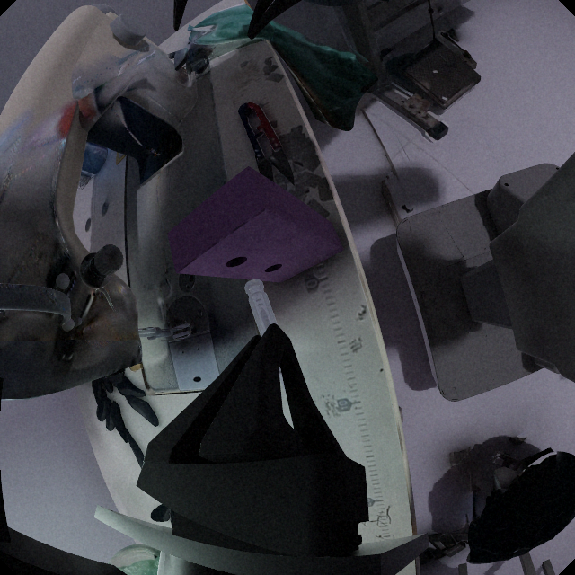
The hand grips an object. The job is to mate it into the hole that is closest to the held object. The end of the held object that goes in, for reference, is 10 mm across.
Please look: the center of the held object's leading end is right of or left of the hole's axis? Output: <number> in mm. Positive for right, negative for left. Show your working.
Leading end at (252, 281), hole at (236, 262)
Gap along the axis ≈ 14.1 mm
Pushed straight in, it lands at (244, 258)
Its miss has a component of 8.6 px right
Scale that way ≈ 1.84 px/mm
Offset = 8.6 / 1.84 = 4.7 mm
Answer: +4.7
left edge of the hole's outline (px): (225, 265)
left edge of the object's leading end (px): (243, 284)
